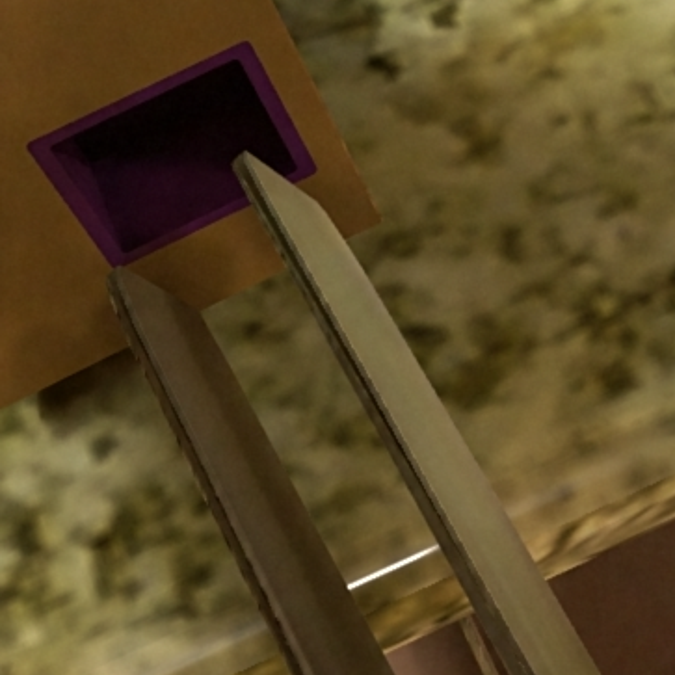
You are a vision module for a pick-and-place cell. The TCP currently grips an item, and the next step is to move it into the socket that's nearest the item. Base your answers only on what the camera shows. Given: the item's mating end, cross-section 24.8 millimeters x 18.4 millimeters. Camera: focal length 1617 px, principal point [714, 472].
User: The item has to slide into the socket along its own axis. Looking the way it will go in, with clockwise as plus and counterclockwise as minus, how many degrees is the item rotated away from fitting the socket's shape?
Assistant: -19°

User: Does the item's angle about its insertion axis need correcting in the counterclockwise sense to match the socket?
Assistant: No.

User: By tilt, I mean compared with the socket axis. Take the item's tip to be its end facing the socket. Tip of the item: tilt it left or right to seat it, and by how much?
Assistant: Right by 4°

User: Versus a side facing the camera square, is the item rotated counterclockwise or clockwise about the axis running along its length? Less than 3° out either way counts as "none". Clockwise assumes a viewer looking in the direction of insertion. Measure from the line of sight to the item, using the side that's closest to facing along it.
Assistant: Counterclockwise

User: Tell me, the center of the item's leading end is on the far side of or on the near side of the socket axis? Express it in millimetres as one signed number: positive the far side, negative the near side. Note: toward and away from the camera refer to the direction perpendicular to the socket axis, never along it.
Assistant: 4.3

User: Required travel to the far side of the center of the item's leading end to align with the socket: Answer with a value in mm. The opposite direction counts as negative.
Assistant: -4.3

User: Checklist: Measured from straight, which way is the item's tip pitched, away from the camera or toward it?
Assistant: The tip is pitched 7° toward the camera.

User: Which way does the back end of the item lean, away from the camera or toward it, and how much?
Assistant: Away from the camera, 7 degrees.

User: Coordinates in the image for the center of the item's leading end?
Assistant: [213, 238]

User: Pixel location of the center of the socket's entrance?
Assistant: [179, 158]

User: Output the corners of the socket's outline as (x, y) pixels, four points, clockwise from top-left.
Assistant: [48, 146], [237, 57], [299, 169], [123, 254]

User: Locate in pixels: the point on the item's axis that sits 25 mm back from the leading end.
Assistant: [285, 372]

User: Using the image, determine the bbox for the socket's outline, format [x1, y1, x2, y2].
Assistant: [48, 57, 299, 254]

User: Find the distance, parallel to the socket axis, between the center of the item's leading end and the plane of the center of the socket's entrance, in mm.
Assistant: 12.7 mm

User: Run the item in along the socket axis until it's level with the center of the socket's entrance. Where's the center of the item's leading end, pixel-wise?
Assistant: [189, 183]
